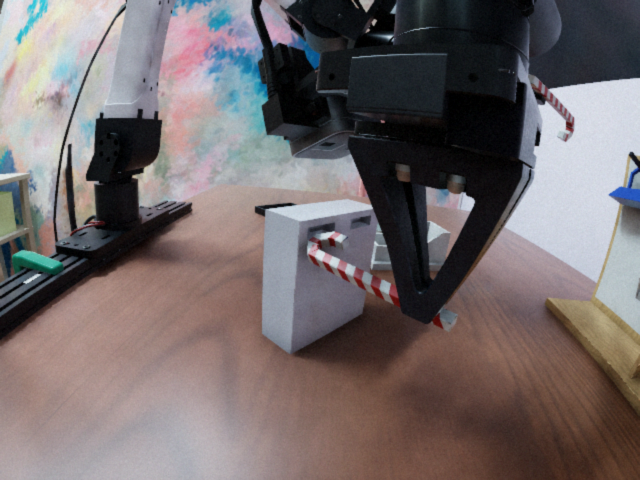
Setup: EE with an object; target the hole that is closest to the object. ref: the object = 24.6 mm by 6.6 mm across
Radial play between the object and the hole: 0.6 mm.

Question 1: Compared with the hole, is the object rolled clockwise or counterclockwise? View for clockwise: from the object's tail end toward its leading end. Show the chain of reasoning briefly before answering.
Across its leading end, its midline runs from (306, 246) to (318, 236)
Matched to the hole, that would run from (306, 243) to (318, 240)
So it's rolled about 25° counterclockwise
So: counterclockwise
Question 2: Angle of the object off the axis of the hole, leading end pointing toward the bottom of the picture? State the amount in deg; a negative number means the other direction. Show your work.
Leading end at (312, 241)
50 mm back along its center line: (379, 272)
If it were straight, that would be at (381, 268)
The difference has a component of 4.4 px toward the bottom of the picture
At about 1.91 px/mm, that's 4.4 / 1.91 = 2.3 mm
Its tail end leans asin(2.3 / 50) = 3° that way, so its leading end points toward the top of the picture
So: -3
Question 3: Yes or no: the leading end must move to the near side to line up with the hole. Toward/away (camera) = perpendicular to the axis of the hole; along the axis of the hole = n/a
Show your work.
Leading end at (312, 241), hole at (321, 230)
Gap along the axis ≈ 0.9 mm
Pushed straight in, it lands at (311, 241)
Its miss has a component of 6.0 px to the near side
Scale that way ≈ 1.01 px/mm
Offset = 6.0 / 1.01 = 5.9 mm
So: no
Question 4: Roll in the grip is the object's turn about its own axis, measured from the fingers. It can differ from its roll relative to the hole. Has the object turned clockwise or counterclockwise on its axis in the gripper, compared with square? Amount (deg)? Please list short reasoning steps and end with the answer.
Across its leading end, its midline runs from (306, 246) to (318, 236)
Square in the fingers, that would run from (306, 243) to (318, 240)
So it's rolled about 25° counterclockwise
So: 25 degrees counterclockwise
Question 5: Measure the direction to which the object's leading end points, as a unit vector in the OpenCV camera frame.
[-0.71, -0.32, 0.62]
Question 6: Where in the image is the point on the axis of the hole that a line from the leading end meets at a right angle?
(322, 231)
